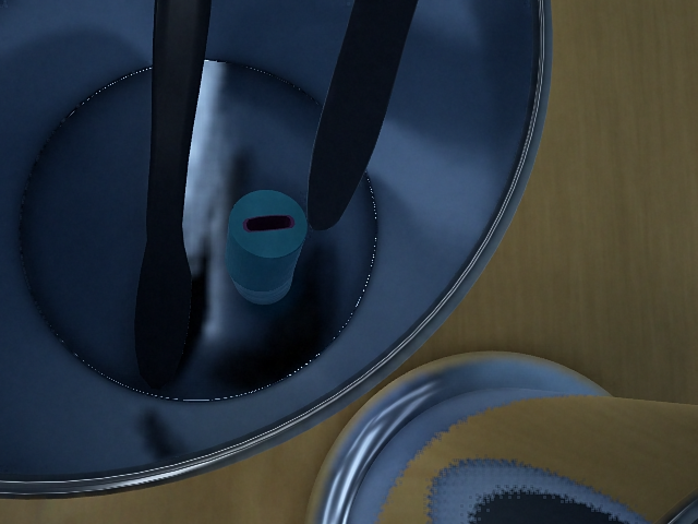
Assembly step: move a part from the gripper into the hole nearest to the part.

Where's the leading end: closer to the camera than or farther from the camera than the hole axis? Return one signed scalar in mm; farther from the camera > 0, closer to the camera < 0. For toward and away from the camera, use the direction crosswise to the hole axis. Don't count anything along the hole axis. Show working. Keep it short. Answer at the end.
Leading end at x=321, y=225, hole at x=268, y=222
Gap along the axis ≈ 10.3 mm
Pushed straight in, it lands at x=314, y=244
Its miss has a component of 7.1 px closer to the camera
Scale that way ≈ 3.33 px/mm
Offset = 7.1 / 3.33 = 2.1 mm
Answer: -2.1
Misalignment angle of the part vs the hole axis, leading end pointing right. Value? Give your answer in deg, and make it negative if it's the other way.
3
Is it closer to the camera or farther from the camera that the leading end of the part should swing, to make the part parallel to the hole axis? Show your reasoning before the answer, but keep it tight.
Leading end at x=321, y=225
50 mm back along its center line: x=363, y=76
If it were straight, that would be at x=374, y=90
The difference has a component of 10.3 px farther from the camera
At about 4.23 px/mm, that's 10.3 / 4.23 = 2.4 mm
Its tail end leans asin(2.4 / 50) = 3° that way, so its leading end points closer to the camera
Answer: farther
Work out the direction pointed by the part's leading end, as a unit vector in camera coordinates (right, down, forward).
[-0.19, 0.48, 0.86]
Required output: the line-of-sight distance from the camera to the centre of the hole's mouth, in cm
16.1 cm
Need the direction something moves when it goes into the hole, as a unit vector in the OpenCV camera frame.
[-0.23, 0.42, 0.88]
